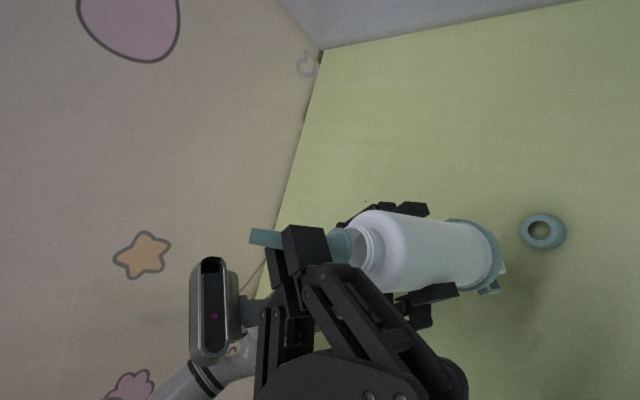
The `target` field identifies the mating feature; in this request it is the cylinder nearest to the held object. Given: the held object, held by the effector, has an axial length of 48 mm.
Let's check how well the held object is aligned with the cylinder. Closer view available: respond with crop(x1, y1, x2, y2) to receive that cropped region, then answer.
crop(240, 160, 440, 360)
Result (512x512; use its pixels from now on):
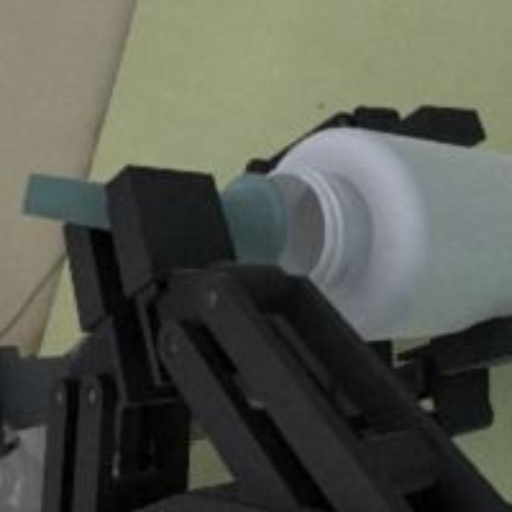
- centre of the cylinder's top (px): (281, 229)
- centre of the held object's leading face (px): (248, 229)
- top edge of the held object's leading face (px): (254, 173)
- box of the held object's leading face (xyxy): [213, 173, 287, 286]
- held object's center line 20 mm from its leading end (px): (163, 215)
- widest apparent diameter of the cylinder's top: 128 px
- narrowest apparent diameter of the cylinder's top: 92 px
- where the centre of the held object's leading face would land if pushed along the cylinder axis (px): (254, 229)
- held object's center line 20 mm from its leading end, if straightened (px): (166, 224)

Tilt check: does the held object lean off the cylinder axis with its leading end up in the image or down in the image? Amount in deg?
4° down

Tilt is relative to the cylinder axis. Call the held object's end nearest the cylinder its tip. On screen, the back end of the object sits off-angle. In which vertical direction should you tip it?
Down

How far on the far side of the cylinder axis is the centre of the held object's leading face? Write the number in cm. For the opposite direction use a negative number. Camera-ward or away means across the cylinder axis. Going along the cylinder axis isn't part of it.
0.74

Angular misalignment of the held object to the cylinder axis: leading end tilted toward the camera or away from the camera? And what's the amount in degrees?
3° toward

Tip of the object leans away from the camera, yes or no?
No
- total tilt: 5°
